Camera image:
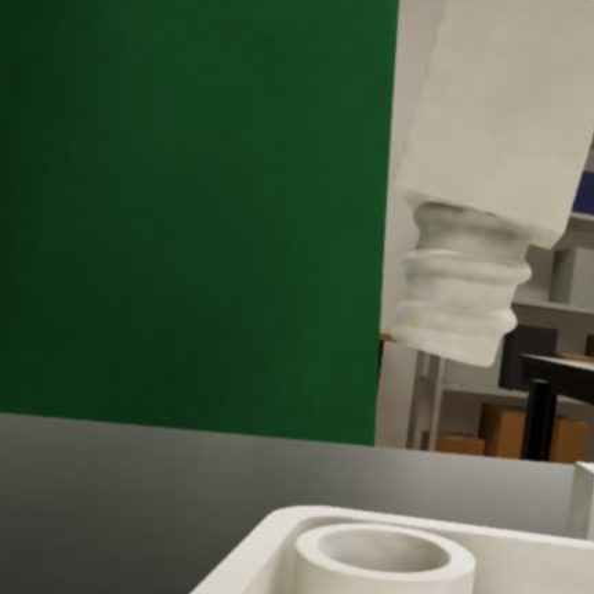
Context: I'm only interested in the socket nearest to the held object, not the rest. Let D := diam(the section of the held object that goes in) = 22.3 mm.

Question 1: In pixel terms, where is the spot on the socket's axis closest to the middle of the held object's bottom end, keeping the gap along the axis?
(409, 350)

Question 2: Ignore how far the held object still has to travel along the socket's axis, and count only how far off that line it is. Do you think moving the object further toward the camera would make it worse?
No

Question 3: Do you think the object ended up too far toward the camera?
No

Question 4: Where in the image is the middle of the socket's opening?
(384, 549)

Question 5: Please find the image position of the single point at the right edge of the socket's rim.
(450, 557)

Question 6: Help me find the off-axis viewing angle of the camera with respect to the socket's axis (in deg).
73

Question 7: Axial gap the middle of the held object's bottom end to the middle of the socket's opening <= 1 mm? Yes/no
no

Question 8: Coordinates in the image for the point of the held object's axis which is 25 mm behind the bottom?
(478, 224)

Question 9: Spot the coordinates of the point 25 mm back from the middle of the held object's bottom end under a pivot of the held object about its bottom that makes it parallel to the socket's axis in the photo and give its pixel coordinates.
(457, 220)

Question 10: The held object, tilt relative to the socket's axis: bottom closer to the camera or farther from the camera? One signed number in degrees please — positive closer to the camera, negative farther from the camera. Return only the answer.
-1

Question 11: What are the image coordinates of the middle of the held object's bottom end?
(440, 353)

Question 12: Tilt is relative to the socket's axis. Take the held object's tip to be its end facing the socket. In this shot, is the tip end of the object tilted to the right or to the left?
It's tilted to the left.

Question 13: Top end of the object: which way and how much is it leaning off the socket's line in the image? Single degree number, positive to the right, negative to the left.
9°

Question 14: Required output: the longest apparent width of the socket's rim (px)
133

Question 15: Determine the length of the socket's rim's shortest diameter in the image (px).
40

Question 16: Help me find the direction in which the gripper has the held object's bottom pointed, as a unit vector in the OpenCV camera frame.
[-0.28, 0.96, 0.06]

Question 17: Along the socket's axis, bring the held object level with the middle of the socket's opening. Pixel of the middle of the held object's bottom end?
(416, 541)

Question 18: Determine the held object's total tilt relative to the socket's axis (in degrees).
9
